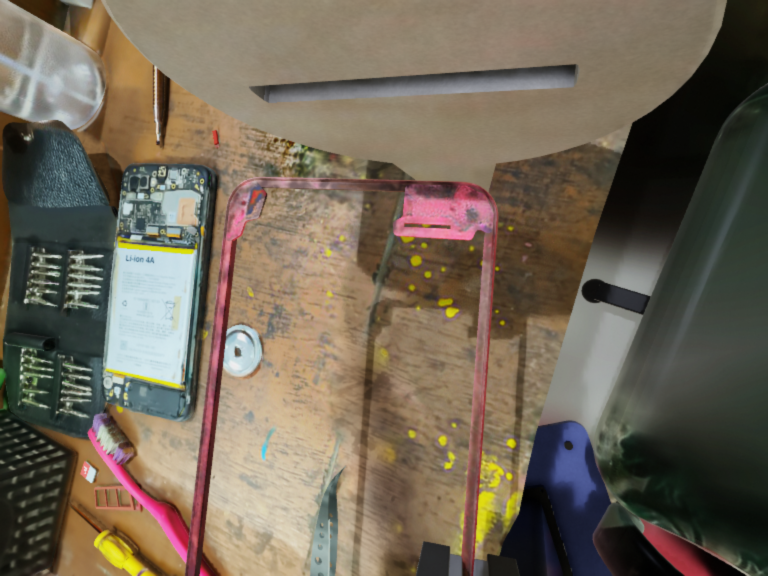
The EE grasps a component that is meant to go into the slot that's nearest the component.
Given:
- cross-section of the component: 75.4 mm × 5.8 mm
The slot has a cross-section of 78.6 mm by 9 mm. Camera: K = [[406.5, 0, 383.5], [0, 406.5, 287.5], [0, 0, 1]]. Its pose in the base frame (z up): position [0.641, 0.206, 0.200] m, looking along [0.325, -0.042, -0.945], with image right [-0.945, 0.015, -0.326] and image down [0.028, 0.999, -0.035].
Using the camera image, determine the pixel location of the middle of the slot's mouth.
(396, 86)

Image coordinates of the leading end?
(358, 180)

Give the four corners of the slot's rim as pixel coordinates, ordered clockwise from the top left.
(246, 86), (581, 63), (575, 87), (267, 103)

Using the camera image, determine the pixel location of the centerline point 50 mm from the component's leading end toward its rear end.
(341, 364)

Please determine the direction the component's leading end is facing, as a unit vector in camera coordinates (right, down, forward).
[0.09, -0.99, 0.06]

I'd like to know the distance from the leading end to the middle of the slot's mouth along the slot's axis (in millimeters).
19.2 mm

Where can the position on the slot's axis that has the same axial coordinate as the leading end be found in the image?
(387, 167)

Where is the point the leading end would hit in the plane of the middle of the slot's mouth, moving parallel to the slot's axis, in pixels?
(366, 111)

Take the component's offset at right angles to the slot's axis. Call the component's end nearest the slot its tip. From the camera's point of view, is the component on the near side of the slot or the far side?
The far side.

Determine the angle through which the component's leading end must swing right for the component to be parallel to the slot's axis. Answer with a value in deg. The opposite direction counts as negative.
+1

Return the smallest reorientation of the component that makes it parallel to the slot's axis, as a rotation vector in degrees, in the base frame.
[-3, 0, -3]

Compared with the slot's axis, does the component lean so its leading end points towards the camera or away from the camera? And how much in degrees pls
away, 4°

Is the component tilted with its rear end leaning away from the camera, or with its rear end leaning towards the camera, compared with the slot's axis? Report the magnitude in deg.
towards, 4°

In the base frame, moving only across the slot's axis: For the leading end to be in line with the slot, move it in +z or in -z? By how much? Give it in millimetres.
+z, 11.8 mm

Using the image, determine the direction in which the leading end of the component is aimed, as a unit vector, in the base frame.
[-0.09, -0.99, -0.05]

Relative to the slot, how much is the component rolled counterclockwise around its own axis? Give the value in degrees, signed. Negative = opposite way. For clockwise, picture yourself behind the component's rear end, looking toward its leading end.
-8

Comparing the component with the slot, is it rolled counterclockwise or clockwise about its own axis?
clockwise
